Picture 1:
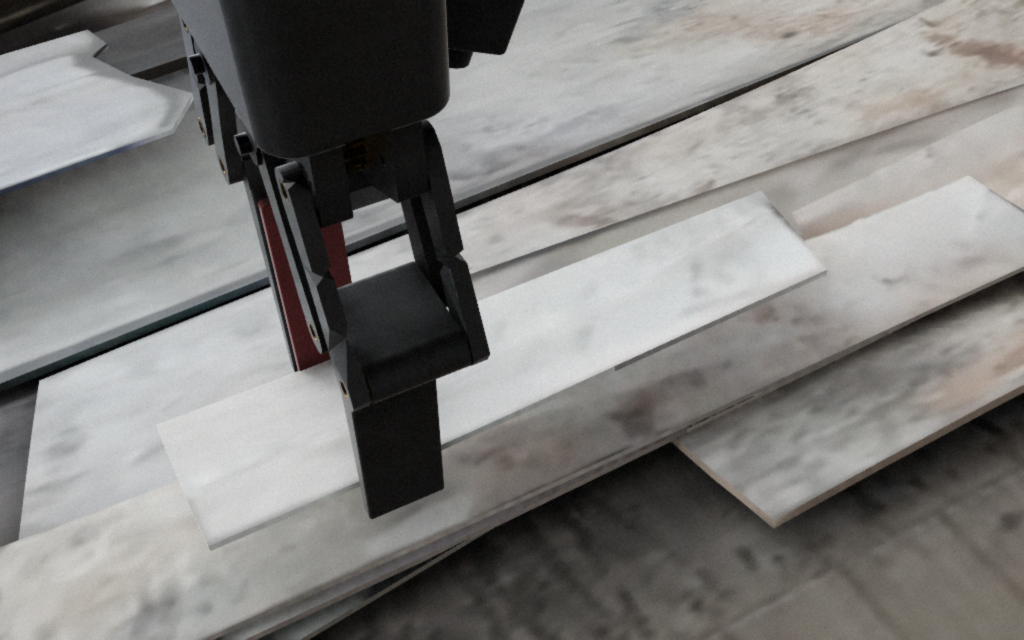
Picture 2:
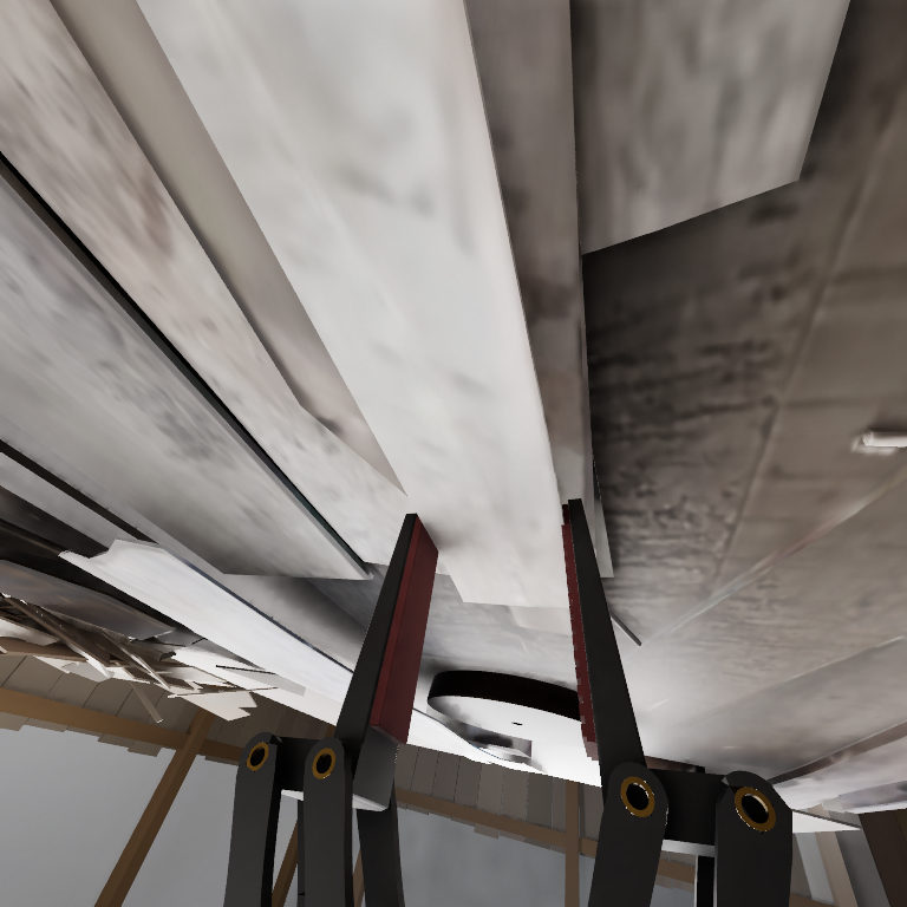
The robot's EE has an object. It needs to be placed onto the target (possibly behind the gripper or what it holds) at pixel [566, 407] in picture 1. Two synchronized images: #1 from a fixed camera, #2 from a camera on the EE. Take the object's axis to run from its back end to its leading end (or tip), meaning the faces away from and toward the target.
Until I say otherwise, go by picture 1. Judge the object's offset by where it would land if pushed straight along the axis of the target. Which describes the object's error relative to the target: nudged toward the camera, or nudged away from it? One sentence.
It's nudged away from the camera.
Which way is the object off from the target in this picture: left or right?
left
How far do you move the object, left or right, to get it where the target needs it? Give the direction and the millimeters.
8.7 mm right
